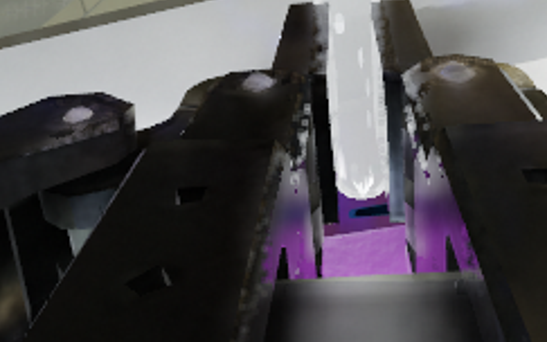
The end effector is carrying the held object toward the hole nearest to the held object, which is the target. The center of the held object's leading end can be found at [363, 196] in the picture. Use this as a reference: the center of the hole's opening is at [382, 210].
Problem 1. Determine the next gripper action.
Tilt the held object's tail end 5 degrees left and 15 degrees farther from the camera, pivoting on its leading end. Shift the held object 3 mm right and 2 mm farther from the camera. Then push it straight in.
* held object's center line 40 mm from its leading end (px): [351, 36]
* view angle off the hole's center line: 56 degrees
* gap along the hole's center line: 5 mm
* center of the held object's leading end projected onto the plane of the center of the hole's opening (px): [367, 217]
